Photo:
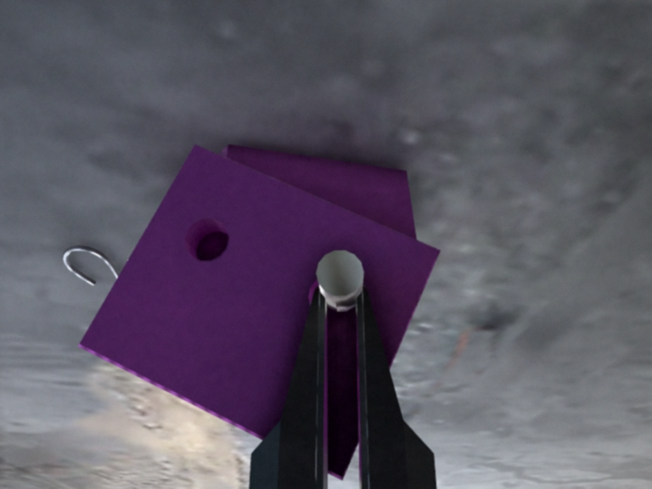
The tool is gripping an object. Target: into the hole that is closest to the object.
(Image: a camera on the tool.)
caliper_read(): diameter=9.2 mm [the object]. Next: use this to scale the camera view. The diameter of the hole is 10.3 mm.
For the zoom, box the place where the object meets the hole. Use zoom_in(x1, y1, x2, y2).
zoom_in(270, 260, 390, 380)
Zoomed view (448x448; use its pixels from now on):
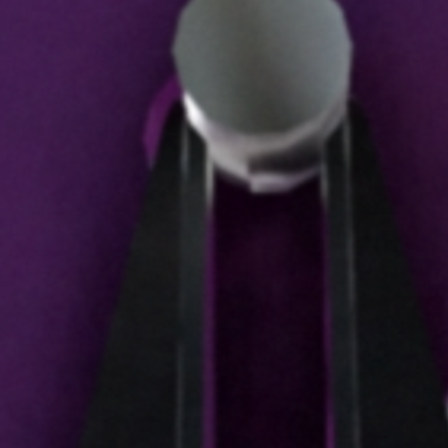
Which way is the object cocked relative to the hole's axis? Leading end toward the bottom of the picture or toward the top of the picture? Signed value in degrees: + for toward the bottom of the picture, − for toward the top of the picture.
0
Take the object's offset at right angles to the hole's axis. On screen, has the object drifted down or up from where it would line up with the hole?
Up
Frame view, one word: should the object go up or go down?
down
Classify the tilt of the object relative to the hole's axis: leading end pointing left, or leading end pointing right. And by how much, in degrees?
1° right
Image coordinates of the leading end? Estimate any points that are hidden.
(267, 116)
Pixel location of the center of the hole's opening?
(230, 136)
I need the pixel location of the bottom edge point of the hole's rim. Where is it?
(230, 222)
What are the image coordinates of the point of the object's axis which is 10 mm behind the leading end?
(264, 80)
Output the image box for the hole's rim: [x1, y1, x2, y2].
[145, 54, 315, 221]
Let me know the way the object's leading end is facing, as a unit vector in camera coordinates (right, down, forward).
[0.04, 0.28, 0.96]
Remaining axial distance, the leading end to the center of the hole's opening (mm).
Can't tell exactly from nearly end-on: roughly 0 to 11 mm. A side view would help.
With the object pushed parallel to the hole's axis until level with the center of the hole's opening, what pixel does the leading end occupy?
(267, 121)
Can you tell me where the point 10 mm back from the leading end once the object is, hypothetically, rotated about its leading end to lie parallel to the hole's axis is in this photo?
(268, 81)
